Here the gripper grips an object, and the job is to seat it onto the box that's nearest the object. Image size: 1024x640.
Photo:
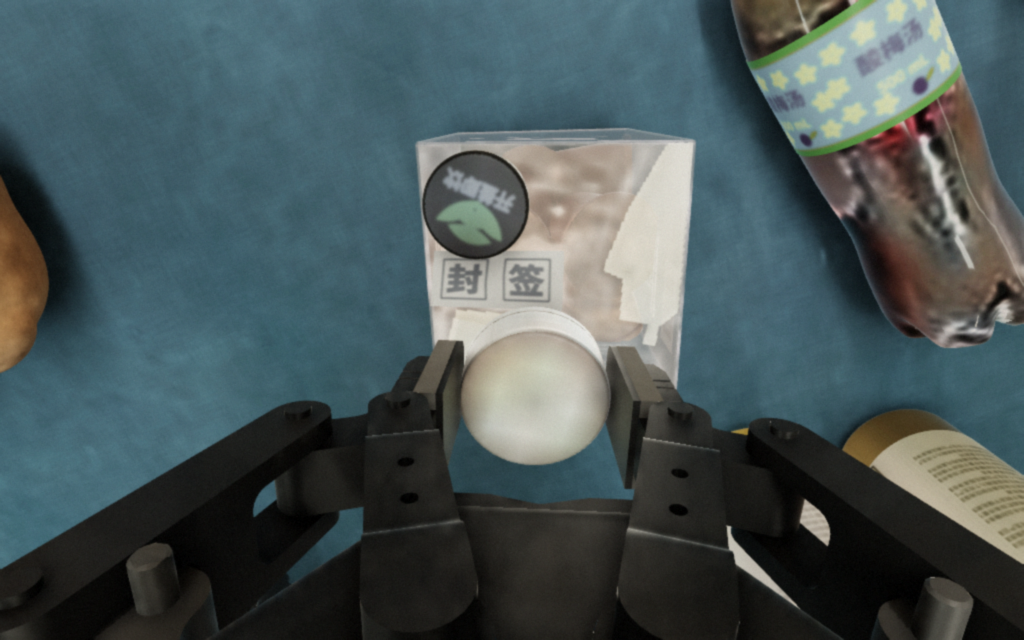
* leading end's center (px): [533, 372]
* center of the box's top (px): [556, 278]
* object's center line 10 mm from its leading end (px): [534, 387]
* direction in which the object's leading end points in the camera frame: [0.02, -0.33, 0.94]
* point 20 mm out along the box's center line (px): [560, 298]
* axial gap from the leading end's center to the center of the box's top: 18 mm
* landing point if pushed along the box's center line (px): [532, 347]
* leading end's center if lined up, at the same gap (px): [560, 296]
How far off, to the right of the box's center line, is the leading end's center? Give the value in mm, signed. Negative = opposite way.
-10
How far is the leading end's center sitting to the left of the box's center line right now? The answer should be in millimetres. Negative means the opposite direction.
10
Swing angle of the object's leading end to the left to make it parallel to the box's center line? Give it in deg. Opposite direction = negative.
0
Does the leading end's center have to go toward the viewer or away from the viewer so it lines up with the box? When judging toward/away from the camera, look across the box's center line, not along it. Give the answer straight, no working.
toward
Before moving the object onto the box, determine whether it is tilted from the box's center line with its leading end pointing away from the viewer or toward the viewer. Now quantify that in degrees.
1° away
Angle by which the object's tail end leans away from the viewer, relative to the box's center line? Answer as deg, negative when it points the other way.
-1
